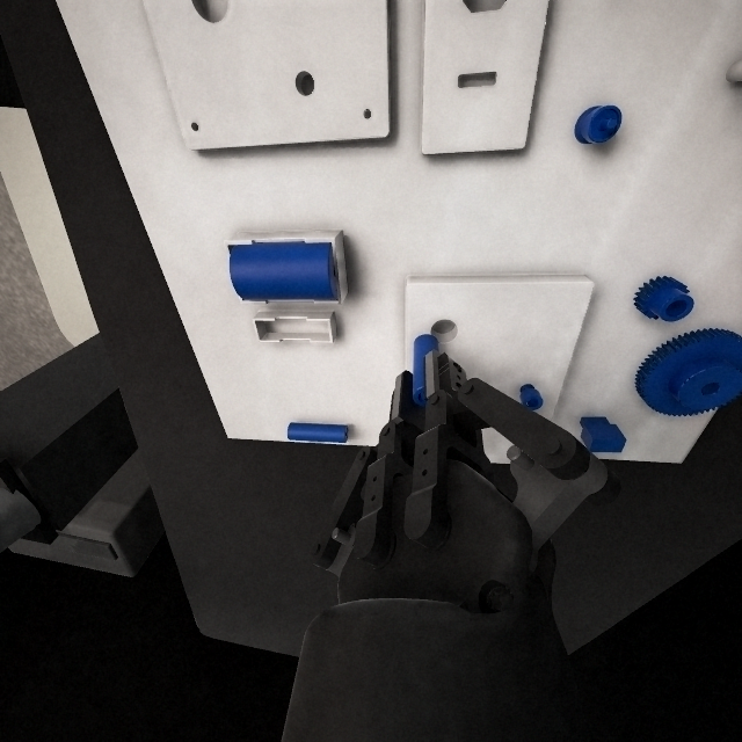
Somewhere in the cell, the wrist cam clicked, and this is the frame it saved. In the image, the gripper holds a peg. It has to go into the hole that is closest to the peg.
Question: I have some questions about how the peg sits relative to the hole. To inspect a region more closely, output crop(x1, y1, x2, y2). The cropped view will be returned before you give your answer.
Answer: crop(380, 280, 500, 400)
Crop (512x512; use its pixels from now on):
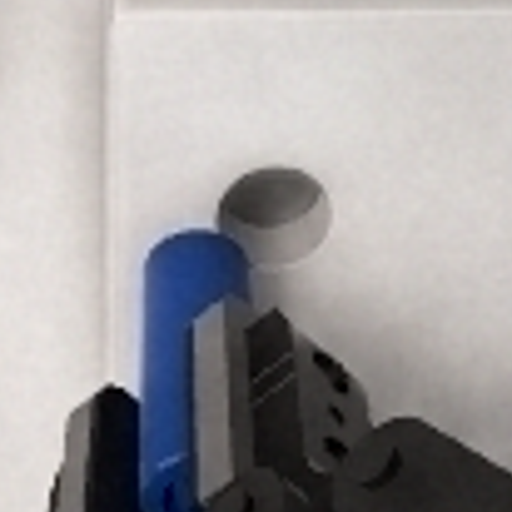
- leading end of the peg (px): [196, 272]
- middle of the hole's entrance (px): [274, 219]
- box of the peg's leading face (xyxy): [142, 227, 250, 315]
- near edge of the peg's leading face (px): [192, 227]
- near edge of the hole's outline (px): [271, 167]
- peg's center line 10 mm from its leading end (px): [197, 313]
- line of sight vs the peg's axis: 36 deg
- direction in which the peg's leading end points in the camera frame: [0.10, -0.65, 0.75]
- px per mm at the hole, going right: 6.9
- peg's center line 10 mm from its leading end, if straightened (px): [196, 306]
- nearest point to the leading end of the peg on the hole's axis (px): [275, 228]
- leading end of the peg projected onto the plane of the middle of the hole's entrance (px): [196, 263]
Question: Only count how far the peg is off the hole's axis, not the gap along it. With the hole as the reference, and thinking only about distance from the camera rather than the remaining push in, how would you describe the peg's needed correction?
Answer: Closer to the camera
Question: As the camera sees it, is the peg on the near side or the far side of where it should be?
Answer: the far side
